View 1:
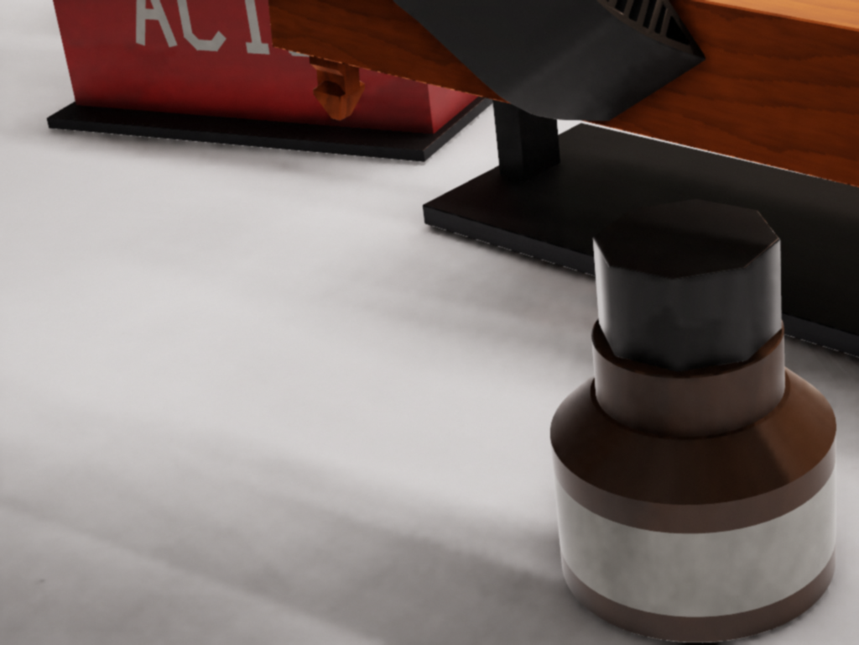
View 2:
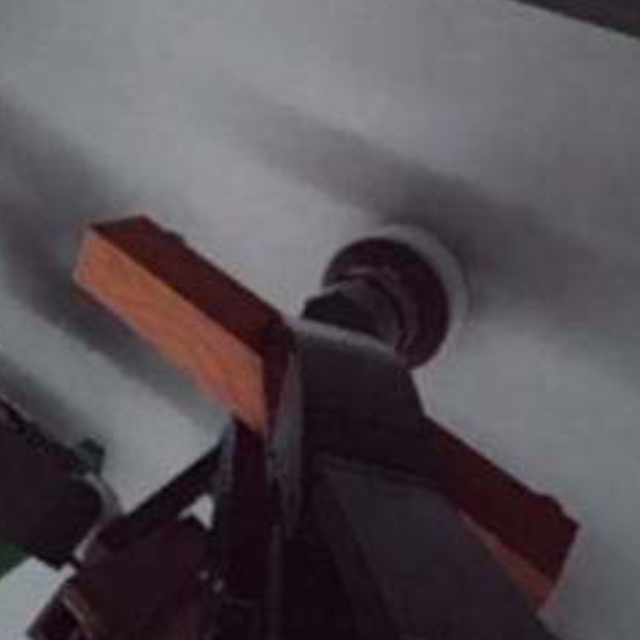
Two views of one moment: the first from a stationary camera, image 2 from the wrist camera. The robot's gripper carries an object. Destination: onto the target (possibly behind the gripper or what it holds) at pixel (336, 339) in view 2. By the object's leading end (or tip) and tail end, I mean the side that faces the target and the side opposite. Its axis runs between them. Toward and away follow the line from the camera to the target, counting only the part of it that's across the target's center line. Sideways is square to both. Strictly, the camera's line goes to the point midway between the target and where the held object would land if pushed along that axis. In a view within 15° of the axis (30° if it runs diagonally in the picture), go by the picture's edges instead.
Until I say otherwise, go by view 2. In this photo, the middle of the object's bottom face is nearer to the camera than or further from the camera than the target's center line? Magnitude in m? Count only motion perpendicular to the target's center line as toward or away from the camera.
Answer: 0.002 m nearer
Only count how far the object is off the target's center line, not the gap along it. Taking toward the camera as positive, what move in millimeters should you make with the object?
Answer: -2 mm
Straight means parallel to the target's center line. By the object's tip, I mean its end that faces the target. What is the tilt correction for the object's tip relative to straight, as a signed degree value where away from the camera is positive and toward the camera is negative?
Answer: +3°
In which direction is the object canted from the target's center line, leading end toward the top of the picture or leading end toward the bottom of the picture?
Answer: Down
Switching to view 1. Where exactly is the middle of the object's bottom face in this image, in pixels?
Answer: (659, 200)
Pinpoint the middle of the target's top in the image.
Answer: (684, 236)
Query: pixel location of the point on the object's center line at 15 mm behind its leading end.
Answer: (661, 120)
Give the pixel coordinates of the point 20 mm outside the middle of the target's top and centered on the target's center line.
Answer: (679, 129)
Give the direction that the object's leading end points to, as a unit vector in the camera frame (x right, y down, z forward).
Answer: [0.04, 0.87, 0.50]
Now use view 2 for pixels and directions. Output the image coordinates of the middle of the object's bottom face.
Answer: (340, 352)
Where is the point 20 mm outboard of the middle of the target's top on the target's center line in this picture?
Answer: (307, 360)
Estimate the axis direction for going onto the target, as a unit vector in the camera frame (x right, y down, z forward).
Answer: [0.47, -0.09, 0.88]
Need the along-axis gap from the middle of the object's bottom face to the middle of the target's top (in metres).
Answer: 0.006
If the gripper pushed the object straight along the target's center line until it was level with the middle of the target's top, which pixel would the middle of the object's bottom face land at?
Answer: (348, 346)
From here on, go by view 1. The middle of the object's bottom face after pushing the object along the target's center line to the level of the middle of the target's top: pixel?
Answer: (661, 232)
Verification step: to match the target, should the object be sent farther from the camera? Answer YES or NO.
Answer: NO
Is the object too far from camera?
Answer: Yes
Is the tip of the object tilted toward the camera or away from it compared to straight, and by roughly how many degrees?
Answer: Away from the camera, 2°
